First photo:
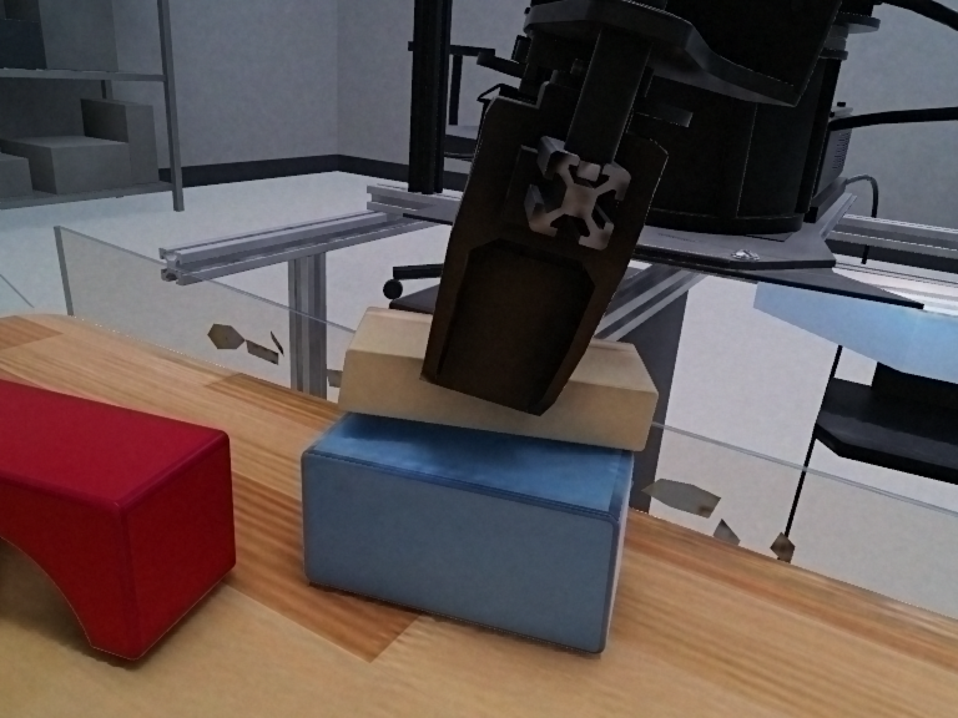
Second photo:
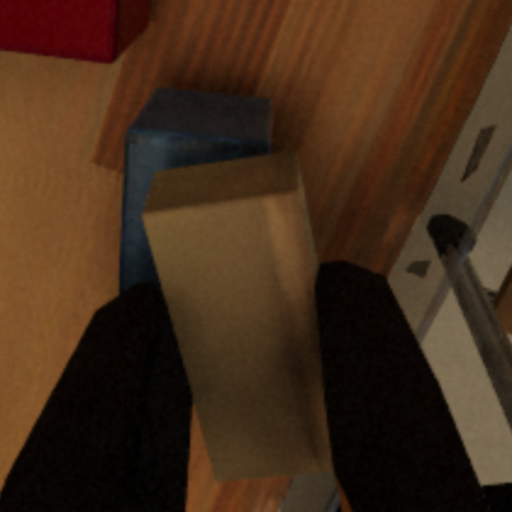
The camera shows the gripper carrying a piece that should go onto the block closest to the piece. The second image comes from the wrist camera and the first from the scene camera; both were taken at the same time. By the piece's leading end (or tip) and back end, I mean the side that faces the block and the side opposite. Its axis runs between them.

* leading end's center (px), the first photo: [491, 403]
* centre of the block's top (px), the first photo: [473, 448]
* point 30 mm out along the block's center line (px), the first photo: [484, 299]
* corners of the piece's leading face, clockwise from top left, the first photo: [358, 360], [622, 397], [643, 452], [336, 410]
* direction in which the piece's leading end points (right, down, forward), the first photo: [-0.15, 0.92, 0.37]
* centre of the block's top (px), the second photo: [186, 281]
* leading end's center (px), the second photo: [256, 298]
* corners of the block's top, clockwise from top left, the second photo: [121, 131], [272, 147], [244, 414], [111, 399]
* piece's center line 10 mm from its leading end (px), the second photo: [253, 337]
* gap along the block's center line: 3.5 mm
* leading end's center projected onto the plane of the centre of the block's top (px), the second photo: [257, 286]
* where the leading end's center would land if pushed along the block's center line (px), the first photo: [490, 418]
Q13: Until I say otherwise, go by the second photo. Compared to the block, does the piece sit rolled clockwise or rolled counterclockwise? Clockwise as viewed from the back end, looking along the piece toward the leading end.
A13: counterclockwise
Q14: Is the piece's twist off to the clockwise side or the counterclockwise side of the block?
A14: counterclockwise
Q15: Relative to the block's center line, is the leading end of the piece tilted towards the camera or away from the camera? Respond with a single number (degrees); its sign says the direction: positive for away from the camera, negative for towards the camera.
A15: -4
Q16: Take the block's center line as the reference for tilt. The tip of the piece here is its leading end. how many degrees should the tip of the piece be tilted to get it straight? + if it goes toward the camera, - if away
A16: -4°
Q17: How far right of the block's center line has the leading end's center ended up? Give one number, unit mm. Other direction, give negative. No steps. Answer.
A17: 13.7
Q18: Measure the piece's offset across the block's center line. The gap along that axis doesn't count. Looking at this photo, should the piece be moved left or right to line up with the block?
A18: It should be moved left.
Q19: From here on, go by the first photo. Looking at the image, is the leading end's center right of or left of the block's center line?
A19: right
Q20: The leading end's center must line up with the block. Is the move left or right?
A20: left
